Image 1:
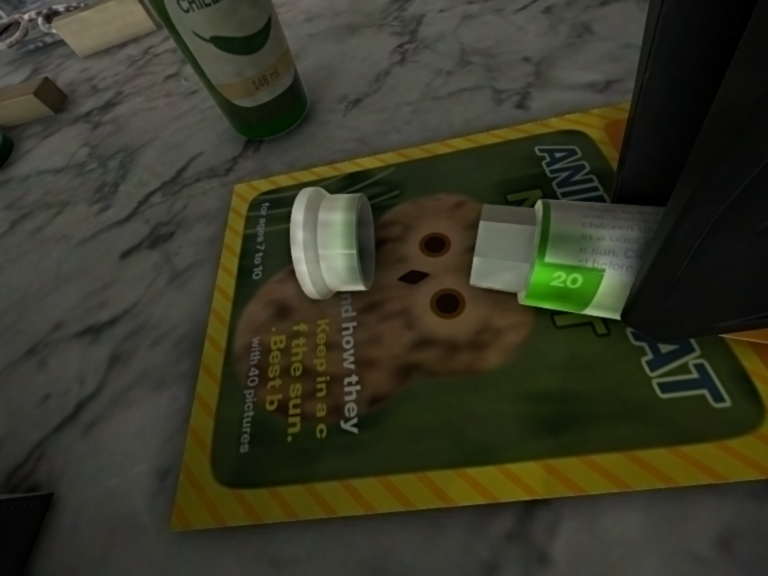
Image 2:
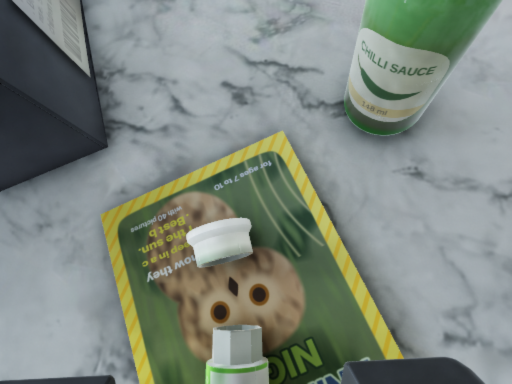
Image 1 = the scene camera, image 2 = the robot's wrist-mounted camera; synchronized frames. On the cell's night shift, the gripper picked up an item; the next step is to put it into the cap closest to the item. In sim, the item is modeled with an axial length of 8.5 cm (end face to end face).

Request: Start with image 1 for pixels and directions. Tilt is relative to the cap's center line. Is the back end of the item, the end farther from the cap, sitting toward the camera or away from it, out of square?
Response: Toward the camera
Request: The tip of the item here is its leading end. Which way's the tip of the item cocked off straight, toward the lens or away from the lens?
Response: Away
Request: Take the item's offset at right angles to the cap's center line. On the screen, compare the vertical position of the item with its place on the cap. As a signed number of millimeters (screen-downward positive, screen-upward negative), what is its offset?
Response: +2.4 mm
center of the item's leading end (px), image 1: [476, 246]
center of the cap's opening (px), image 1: [367, 242]
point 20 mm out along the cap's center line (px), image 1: [433, 240]
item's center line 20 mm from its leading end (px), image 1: [552, 255]
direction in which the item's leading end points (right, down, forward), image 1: [-0.94, -0.16, 0.29]
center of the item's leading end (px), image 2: [237, 327]
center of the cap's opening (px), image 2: [225, 260]
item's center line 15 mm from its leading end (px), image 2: [237, 363]
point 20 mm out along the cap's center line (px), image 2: [234, 300]
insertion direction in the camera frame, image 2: [-0.25, -0.92, 0.30]
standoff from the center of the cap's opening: 32.0 mm
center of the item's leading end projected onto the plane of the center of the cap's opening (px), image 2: [222, 261]
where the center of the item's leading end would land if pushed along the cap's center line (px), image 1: [367, 250]
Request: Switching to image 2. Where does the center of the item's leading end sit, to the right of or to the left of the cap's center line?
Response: left
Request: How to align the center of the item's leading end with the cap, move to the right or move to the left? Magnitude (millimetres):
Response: right, 1.8 mm
